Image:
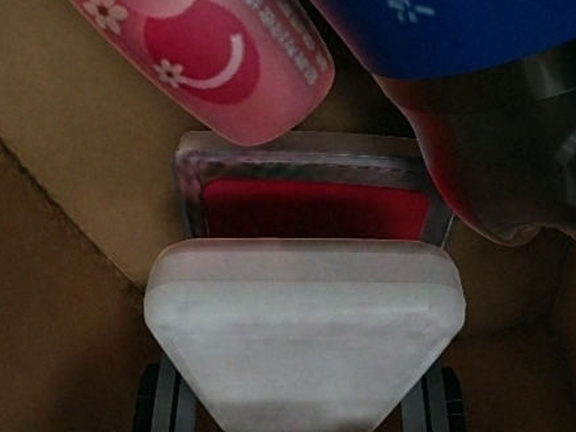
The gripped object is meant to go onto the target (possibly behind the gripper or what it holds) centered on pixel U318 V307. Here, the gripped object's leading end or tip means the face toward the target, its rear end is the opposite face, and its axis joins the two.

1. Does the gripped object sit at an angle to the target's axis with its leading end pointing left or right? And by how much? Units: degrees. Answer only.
0°
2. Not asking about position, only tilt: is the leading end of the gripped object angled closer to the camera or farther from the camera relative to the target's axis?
closer
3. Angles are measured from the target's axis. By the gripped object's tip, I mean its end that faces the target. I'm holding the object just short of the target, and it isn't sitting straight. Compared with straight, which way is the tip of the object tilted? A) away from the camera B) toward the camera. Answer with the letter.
B
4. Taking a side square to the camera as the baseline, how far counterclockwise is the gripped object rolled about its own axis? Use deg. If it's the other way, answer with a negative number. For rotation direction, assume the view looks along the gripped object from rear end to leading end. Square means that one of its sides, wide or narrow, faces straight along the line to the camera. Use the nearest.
-1
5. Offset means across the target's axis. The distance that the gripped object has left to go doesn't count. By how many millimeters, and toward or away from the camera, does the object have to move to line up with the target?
12.3 mm away from the camera.
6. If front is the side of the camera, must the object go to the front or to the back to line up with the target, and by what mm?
To the back, 12.3 mm.
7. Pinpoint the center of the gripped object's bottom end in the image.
[299, 340]
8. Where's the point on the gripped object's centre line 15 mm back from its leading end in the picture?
[299, 386]
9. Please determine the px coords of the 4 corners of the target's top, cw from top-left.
[167, 158], [486, 169], [392, 382], [225, 380]
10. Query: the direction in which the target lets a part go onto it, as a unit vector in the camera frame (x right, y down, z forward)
[0.01, -0.79, 0.61]
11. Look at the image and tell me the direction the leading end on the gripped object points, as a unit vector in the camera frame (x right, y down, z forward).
[0.01, -0.85, 0.52]
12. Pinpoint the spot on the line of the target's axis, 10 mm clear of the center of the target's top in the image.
[318, 330]
